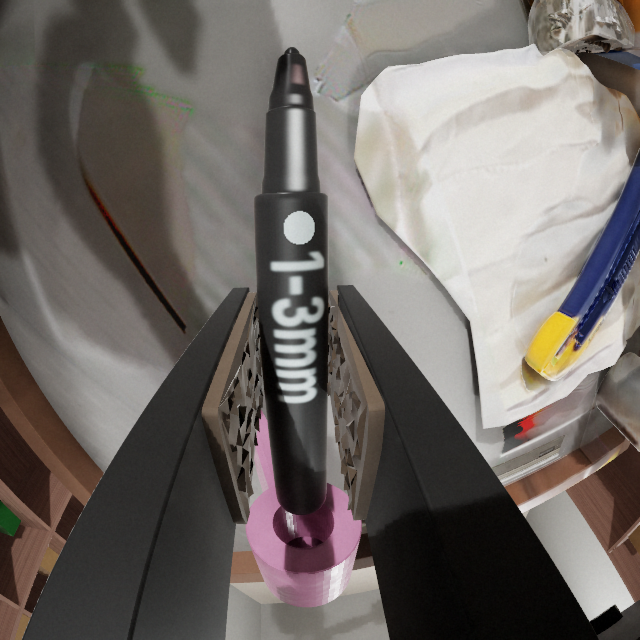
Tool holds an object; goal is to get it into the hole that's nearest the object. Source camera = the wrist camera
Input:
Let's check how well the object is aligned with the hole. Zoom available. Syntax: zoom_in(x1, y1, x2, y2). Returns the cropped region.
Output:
zoom_in(240, 380, 480, 620)
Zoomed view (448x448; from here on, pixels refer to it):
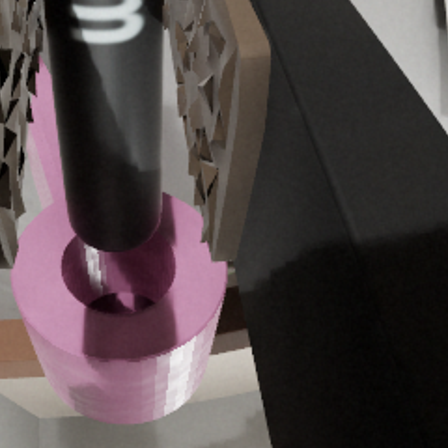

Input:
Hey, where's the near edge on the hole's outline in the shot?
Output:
[121, 314]

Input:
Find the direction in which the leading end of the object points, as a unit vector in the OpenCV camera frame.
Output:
[0.00, 0.95, 0.31]

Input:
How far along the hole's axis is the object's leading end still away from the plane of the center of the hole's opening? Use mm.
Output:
2.6 mm

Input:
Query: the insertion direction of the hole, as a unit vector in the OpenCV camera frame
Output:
[-0.01, 0.91, 0.42]

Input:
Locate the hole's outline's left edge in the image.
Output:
[60, 266]

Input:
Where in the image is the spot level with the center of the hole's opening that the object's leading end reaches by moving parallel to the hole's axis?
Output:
[115, 229]

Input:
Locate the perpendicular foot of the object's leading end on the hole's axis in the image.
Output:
[117, 257]

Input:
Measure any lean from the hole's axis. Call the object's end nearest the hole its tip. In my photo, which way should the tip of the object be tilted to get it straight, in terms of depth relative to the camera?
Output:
Away from the camera

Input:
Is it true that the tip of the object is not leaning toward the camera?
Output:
No

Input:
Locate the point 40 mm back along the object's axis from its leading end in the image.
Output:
[105, 30]

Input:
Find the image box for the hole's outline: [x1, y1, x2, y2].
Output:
[60, 219, 175, 314]

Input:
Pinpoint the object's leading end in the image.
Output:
[115, 221]

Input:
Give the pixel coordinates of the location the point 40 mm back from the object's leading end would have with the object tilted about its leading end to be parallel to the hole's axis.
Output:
[106, 49]

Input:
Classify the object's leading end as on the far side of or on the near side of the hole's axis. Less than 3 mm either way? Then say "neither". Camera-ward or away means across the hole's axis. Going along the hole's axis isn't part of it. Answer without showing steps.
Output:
Far side

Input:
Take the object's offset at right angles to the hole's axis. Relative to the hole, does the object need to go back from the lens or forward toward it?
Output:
Forward toward the lens, 7.5 mm.

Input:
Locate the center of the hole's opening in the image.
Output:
[118, 264]
